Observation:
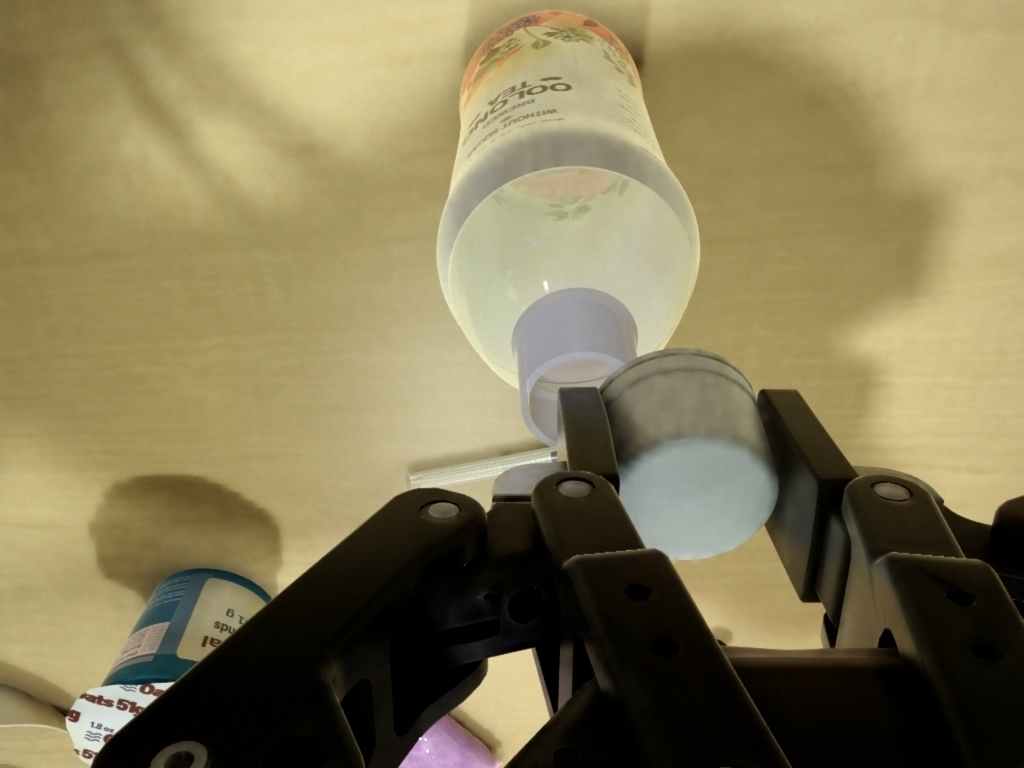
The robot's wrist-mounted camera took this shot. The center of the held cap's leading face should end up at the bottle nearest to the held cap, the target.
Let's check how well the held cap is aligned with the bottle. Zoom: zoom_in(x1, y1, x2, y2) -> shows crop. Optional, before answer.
zoom_in(450, 150, 870, 570)
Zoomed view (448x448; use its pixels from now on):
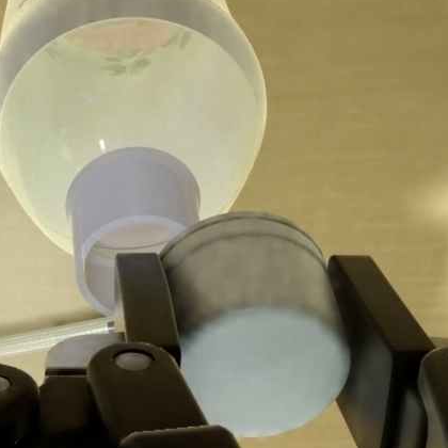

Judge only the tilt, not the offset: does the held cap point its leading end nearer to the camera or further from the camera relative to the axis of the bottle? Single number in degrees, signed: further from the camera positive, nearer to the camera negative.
-1

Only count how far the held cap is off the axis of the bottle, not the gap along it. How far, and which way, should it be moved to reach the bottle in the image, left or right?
16.3 mm left

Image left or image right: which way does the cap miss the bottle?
Image right
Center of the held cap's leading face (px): (235, 282)
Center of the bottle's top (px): (142, 271)
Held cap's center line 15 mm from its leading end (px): (248, 337)
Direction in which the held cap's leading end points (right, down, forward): [0.01, -0.58, 0.82]
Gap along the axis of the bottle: 6.5 mm
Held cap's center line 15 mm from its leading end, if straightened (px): (248, 336)
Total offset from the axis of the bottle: 16.4 mm
